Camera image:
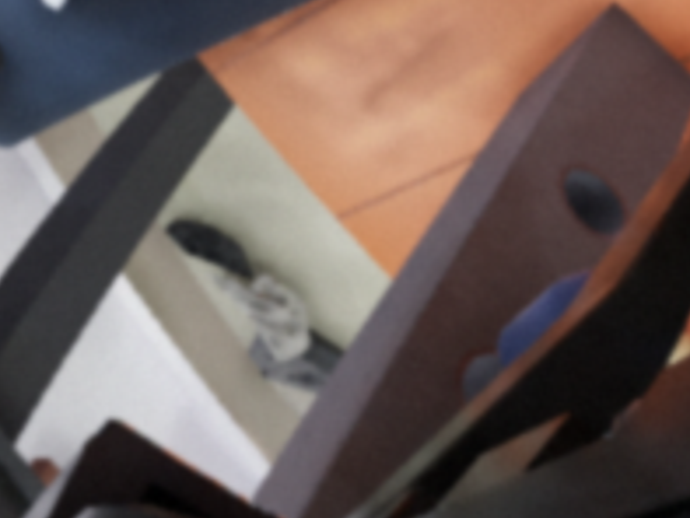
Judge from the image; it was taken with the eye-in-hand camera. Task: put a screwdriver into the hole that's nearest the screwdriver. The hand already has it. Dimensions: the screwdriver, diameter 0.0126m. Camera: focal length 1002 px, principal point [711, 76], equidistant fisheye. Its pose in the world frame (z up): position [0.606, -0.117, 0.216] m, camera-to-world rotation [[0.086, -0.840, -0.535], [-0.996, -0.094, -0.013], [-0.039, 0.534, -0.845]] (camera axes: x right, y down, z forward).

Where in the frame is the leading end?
[527, 368]
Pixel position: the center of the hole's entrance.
[505, 399]
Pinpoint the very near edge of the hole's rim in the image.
[475, 421]
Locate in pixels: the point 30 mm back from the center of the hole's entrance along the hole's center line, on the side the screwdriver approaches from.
[639, 302]
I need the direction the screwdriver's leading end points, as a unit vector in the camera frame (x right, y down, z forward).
[-0.69, 0.66, 0.29]
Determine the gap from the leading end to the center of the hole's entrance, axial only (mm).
7 mm
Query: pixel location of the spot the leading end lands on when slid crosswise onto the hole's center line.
[534, 378]
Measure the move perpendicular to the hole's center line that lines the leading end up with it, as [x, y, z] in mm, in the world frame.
[-0.9, -1.1, 1.1]
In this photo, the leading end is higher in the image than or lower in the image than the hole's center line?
higher
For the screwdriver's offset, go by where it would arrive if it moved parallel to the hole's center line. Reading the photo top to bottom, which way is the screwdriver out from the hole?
Toward the top
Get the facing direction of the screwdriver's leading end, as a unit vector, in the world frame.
[-0.77, 0.62, 0.13]
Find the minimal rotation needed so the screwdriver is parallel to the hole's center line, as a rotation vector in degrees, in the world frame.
[-5, -6, 0]
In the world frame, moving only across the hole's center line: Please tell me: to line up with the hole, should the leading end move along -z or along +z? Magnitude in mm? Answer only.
+z, 1 mm
